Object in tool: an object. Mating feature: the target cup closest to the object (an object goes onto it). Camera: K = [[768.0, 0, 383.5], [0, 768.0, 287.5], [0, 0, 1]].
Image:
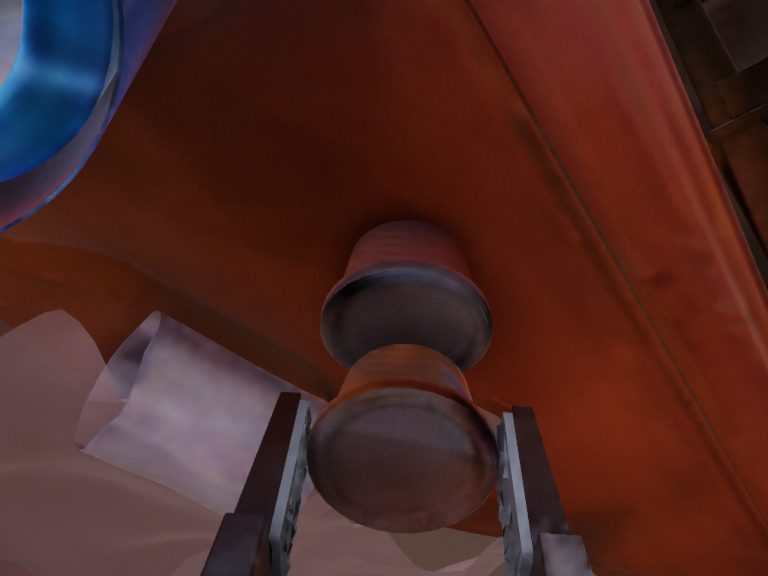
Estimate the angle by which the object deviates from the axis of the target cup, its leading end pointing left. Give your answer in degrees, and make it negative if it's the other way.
-1

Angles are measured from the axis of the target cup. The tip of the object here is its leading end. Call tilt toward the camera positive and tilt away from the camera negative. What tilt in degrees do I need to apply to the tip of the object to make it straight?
+14°

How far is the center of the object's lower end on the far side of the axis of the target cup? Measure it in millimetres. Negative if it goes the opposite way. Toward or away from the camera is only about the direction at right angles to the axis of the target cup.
11.6

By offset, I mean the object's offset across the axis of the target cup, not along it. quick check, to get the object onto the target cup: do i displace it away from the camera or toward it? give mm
toward the camera, 11.6 mm
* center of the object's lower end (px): (405, 393)
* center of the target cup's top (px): (405, 335)
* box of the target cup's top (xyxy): [319, 273, 492, 389]
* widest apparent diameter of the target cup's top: 173 px
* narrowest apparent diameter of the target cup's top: 116 px
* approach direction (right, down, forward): [0.04, -0.70, 0.71]
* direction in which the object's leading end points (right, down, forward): [0.05, -0.50, 0.86]
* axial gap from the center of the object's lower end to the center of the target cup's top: 8.1 mm
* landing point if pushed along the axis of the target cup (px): (406, 367)
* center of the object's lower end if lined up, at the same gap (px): (404, 362)
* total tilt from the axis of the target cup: 14°
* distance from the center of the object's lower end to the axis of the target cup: 11.6 mm
